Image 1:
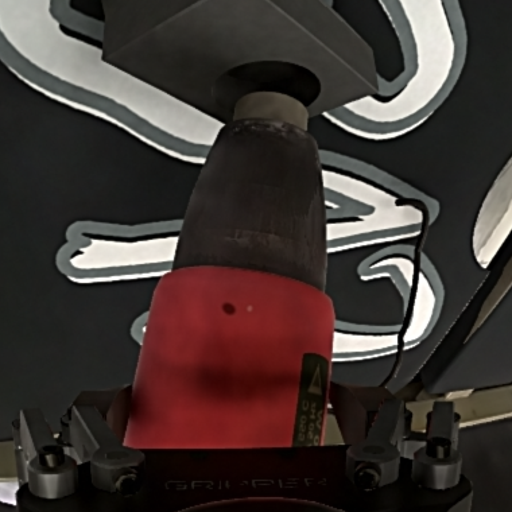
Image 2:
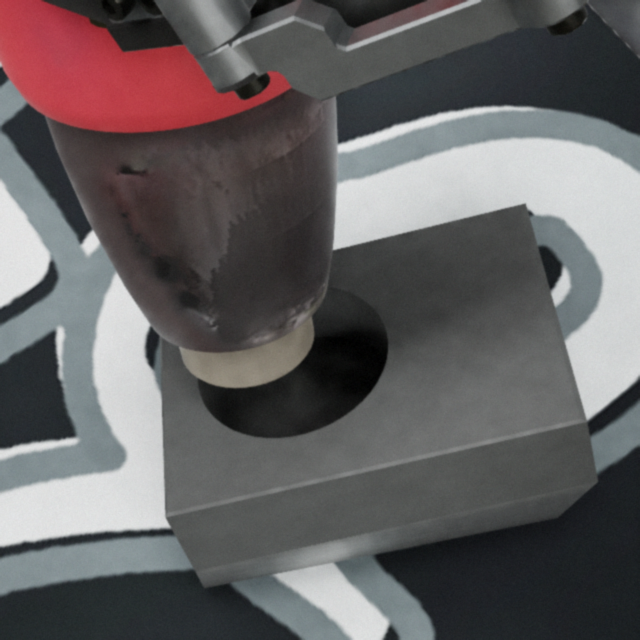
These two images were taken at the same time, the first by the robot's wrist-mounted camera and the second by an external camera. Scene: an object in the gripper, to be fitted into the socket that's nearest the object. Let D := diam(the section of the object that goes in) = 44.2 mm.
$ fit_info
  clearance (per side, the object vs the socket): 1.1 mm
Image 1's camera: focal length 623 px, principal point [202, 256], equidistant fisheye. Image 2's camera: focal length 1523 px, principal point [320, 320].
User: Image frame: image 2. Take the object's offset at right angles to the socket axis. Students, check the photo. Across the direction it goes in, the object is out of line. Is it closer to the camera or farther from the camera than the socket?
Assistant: Farther
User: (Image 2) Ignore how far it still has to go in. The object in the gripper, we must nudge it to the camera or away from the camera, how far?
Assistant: To the camera, 6 mm.
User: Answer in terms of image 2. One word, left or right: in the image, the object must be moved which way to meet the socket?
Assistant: right
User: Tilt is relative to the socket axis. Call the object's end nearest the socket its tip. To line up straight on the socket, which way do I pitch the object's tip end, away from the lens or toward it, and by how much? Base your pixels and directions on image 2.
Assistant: Away from the lens, 6°
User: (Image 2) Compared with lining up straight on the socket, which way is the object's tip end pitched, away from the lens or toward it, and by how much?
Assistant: Toward the lens, 6°
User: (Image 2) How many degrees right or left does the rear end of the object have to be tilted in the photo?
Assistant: 8° left.
